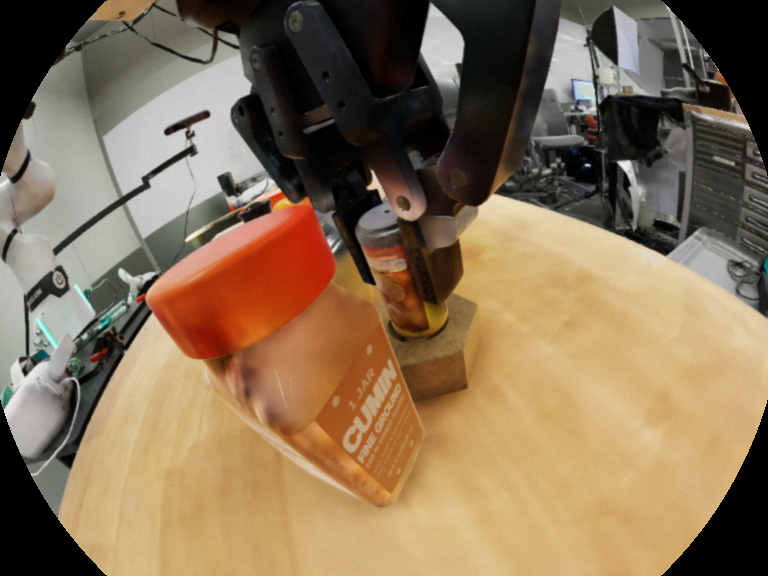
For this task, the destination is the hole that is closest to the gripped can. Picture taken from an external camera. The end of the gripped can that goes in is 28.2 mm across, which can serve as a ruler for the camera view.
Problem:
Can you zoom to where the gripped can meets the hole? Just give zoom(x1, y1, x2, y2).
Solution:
zoom(320, 180, 530, 390)
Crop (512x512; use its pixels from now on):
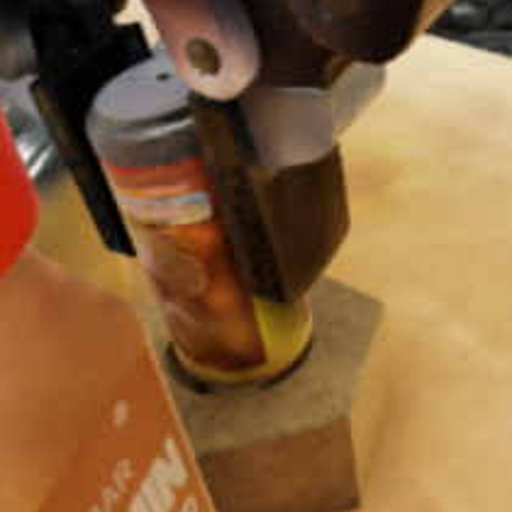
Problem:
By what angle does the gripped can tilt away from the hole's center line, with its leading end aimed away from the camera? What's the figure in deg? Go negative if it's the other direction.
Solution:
5
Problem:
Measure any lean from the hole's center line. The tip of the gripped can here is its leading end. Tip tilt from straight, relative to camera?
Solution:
5° away from the camera.
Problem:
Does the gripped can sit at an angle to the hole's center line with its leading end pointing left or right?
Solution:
Right
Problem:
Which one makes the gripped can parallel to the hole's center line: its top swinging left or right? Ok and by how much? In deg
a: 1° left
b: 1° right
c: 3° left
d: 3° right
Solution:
d
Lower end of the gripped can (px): x=245, y=336
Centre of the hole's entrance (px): x=238, y=342
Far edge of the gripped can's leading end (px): x=232, y=293
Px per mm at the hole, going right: 5.0
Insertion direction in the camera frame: [0.28, 0.81, 0.51]
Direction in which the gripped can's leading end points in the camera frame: [0.32, 0.75, 0.58]
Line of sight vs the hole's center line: 51°
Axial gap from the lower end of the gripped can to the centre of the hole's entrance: 1.2 mm
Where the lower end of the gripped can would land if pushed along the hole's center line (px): x=246, y=341
